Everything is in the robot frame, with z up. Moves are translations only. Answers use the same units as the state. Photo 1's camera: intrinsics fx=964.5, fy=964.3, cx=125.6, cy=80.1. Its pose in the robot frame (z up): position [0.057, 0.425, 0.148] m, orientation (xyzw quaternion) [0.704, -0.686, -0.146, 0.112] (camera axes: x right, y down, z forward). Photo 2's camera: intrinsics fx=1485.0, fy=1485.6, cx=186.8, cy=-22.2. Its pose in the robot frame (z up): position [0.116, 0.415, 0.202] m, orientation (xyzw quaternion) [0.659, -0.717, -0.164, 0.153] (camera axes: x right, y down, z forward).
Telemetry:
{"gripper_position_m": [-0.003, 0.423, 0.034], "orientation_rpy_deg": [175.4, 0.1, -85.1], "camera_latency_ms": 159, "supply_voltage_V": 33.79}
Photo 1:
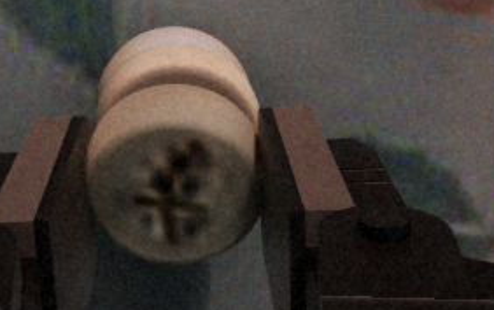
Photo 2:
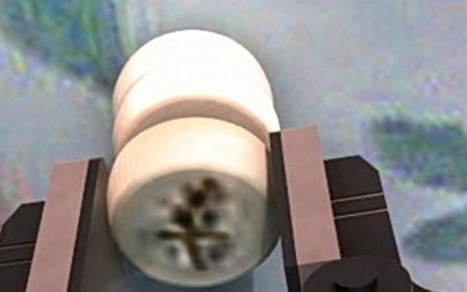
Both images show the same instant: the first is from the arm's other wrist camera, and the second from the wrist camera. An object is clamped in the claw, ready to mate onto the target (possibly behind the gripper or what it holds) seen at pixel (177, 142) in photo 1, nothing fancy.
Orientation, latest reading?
[175.4, 0.1, -85.1]
